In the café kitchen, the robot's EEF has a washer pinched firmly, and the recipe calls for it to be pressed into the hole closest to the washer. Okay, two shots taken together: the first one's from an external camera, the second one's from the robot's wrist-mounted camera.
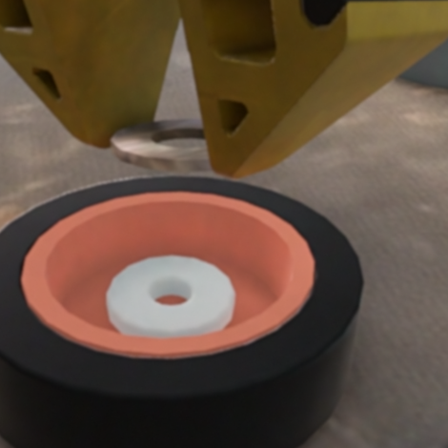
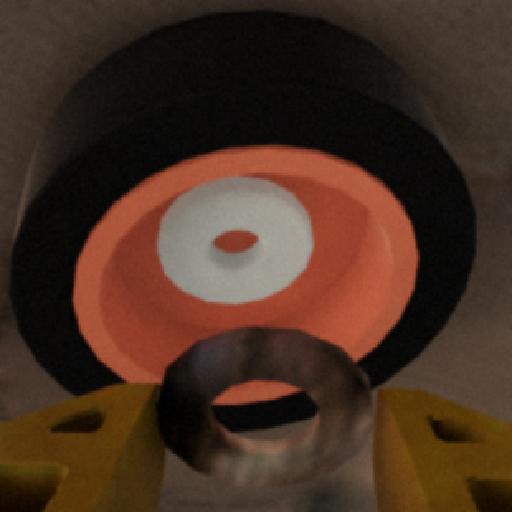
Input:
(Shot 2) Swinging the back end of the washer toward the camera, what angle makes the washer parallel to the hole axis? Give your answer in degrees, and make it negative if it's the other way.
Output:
-6.7
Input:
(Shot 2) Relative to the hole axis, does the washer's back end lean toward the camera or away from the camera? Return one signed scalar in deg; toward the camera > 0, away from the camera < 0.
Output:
+6.7
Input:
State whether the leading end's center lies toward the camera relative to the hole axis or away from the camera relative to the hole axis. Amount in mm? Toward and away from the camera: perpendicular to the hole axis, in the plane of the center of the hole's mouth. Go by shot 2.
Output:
3.5 mm toward
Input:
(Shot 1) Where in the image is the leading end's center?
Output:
(188, 148)
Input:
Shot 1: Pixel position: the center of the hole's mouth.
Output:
(171, 259)
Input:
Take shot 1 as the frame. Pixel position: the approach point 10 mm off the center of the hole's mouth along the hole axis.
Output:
(172, 212)
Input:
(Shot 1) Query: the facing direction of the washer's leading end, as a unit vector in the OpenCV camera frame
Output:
[-0.02, 0.95, 0.31]
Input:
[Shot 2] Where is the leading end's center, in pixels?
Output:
(264, 405)
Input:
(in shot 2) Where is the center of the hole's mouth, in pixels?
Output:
(246, 294)
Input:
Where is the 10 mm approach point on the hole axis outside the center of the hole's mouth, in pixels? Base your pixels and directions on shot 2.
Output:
(253, 349)
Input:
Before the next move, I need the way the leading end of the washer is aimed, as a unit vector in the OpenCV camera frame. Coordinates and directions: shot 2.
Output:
[0.02, -0.53, 0.85]
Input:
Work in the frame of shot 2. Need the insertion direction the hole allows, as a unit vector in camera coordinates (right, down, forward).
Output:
[-0.11, -0.61, 0.79]
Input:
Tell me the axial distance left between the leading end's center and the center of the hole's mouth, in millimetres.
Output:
21.4
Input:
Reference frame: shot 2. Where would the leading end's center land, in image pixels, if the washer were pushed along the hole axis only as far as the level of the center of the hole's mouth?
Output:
(248, 277)
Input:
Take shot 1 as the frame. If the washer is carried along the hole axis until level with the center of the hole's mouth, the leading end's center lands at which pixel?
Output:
(185, 252)
